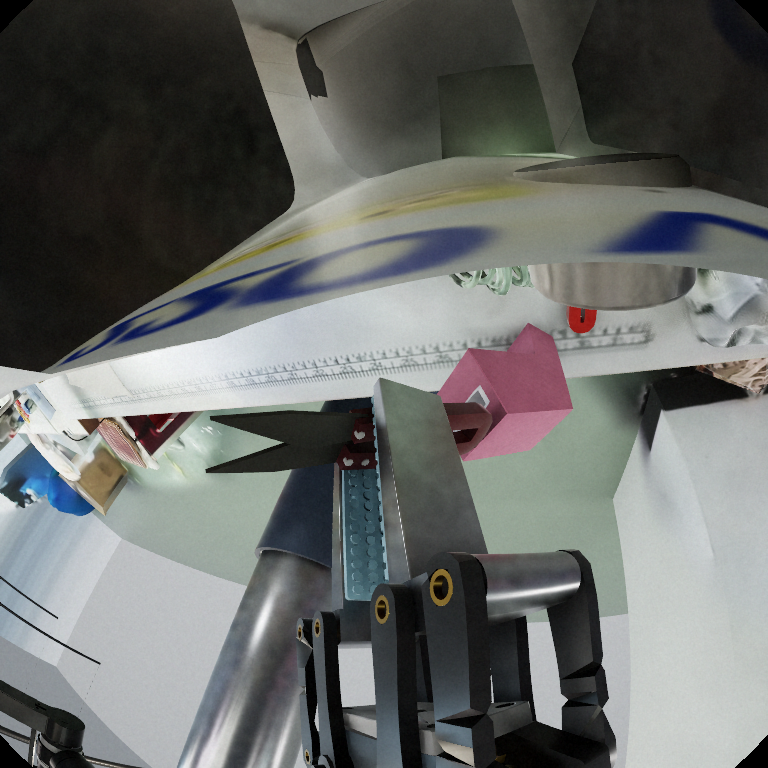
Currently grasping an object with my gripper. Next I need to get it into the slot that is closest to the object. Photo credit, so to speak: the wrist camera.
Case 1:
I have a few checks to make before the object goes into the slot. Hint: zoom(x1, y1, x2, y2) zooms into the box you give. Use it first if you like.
zoom(220, 230, 580, 590)
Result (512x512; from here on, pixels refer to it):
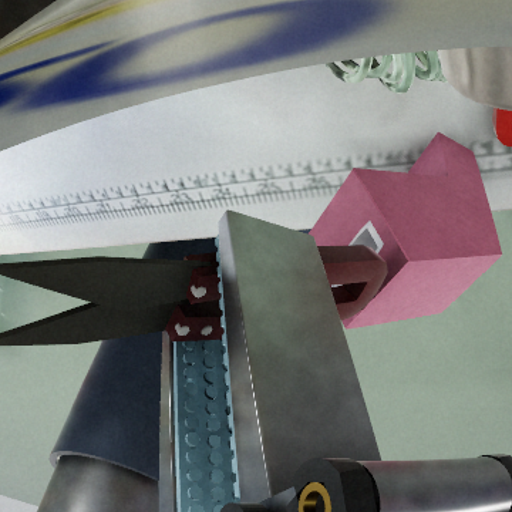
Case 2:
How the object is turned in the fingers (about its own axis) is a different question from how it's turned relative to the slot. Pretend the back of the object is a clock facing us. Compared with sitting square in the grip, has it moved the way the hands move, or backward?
It has moved backward, 14°.
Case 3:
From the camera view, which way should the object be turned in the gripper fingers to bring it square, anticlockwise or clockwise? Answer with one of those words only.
clockwise
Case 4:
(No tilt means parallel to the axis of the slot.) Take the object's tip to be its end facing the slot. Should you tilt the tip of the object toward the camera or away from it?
toward
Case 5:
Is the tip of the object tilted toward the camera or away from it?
away
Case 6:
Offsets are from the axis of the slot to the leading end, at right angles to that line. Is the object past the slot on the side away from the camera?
No
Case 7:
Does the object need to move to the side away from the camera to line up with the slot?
Yes
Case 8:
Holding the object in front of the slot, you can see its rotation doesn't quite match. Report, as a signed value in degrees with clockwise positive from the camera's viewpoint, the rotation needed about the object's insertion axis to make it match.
+13 degrees
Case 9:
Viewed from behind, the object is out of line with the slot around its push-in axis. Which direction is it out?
Counterclockwise
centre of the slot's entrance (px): (353, 261)
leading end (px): (371, 281)
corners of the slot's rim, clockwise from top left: (366, 226), (379, 248), (340, 293), (329, 272)
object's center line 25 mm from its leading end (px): (315, 287)
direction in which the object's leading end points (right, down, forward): [0.81, 0.02, 0.58]
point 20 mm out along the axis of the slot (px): (305, 263)
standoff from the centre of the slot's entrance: 4.0 mm
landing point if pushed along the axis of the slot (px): (380, 280)
